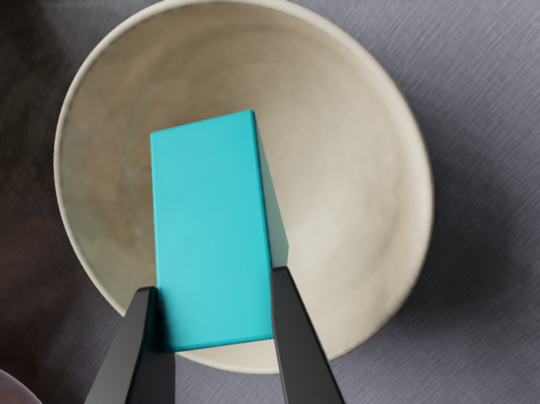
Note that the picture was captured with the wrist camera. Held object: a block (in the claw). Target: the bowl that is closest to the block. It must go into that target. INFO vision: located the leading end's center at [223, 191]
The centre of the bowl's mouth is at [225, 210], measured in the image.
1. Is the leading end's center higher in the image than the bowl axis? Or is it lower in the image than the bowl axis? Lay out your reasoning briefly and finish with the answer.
Leading end at [223, 191], bowl at [225, 210]
Gap along the axis ≈ 9.5 mm
Pushed straight in, it lands at [234, 182]
Its miss has a component of 28.4 px up in the image
Scale that way ≈ 3.23 px/mm
Offset = 28.4 / 3.23 = 8.8 mm
Answer: Higher
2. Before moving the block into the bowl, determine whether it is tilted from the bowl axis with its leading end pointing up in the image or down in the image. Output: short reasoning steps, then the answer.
Leading end at [223, 191]
30 mm back along its center line: [201, 243]
If it were straight, that would be at [178, 230]
The difference has a component of 11.0 px down in the image
At about 4.11 px/mm, that's 11.0 / 4.11 = 2.7 mm
Its back end leans asin(2.7 / 30) = 5° that way, so its leading end points up in the image
Answer: Up
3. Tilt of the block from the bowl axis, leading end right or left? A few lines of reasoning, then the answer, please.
Leading end at [223, 191]
30 mm back along its center line: [201, 243]
If it were straight, that would be at [178, 230]
The difference has a component of 21.8 px right
At about 4.15 px/mm, that's 21.8 / 4.15 = 5.3 mm
Its back end leans asin(5.3 / 30) = 10° that way, so its leading end points left
Answer: Left
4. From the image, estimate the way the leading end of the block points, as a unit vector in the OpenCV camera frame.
[0.10, -0.47, 0.88]
